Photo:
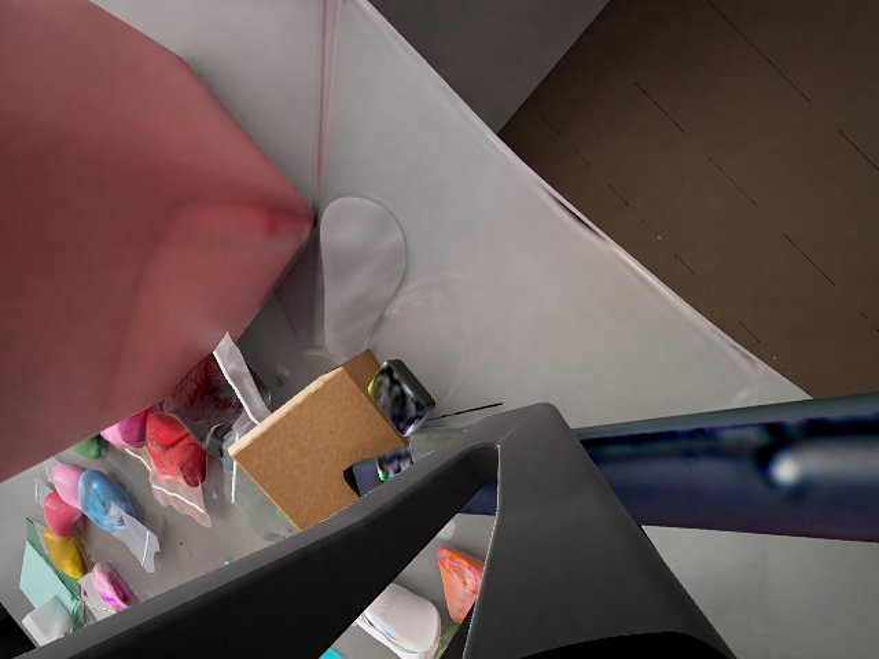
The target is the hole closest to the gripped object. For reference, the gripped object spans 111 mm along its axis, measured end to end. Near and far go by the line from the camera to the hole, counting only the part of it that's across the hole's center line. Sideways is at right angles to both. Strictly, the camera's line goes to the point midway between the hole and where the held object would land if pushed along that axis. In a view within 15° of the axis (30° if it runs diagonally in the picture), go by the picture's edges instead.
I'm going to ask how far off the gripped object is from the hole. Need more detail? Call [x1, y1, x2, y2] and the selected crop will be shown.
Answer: [290, 410, 430, 550]
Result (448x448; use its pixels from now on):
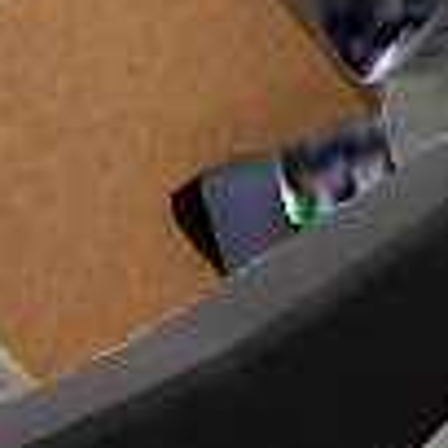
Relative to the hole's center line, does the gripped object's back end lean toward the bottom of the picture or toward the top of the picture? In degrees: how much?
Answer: Up, 10°
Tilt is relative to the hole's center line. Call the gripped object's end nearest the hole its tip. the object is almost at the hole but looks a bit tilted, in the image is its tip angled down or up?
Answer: its tip is angled down.
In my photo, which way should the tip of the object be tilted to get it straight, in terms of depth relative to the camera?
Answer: Away from the camera
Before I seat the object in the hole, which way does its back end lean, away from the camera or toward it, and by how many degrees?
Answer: Away from the camera, by 6 degrees.
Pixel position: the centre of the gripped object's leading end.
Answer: (237, 230)
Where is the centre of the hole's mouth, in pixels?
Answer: (234, 235)
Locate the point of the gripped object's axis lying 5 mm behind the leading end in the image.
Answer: (263, 230)
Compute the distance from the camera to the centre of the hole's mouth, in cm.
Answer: 12.0 cm
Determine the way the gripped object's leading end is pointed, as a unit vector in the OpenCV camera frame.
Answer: [-0.66, 0.31, 0.68]
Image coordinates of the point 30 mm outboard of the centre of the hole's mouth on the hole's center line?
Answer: (371, 291)
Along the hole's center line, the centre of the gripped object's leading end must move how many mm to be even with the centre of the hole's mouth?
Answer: 1 mm
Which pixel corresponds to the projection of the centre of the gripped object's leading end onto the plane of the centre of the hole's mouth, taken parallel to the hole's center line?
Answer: (232, 228)
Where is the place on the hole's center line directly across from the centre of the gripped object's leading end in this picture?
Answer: (239, 237)
